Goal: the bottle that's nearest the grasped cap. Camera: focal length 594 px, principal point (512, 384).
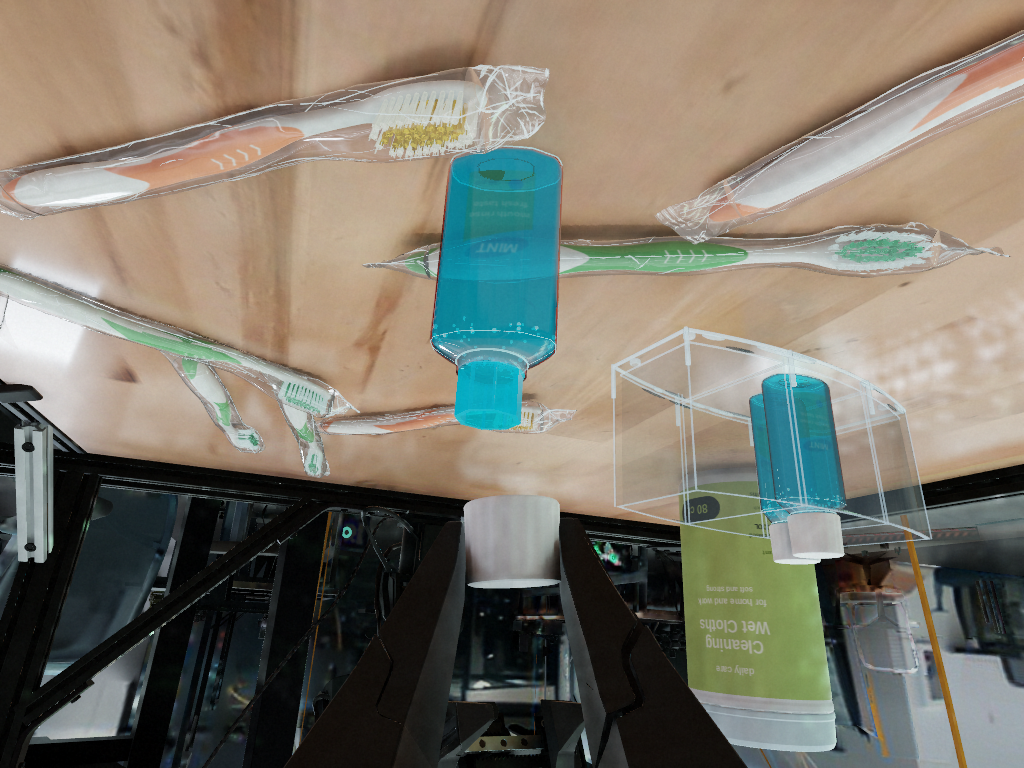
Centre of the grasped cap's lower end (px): (511, 504)
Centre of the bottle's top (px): (487, 420)
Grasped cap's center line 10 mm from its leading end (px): (513, 547)
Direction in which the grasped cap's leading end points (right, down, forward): [-0.04, -0.92, 0.39]
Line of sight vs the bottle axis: 71.4°
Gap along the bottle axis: 23.7 mm
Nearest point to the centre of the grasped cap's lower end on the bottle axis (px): (480, 508)
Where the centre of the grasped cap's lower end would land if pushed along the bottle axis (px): (516, 412)
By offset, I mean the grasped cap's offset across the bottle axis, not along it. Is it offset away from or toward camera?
Toward
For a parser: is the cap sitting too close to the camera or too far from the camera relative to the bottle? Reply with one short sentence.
It is too close to the camera.
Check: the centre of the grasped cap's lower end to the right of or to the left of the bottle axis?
Right
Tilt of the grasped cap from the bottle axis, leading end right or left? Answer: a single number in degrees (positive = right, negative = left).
-5.1
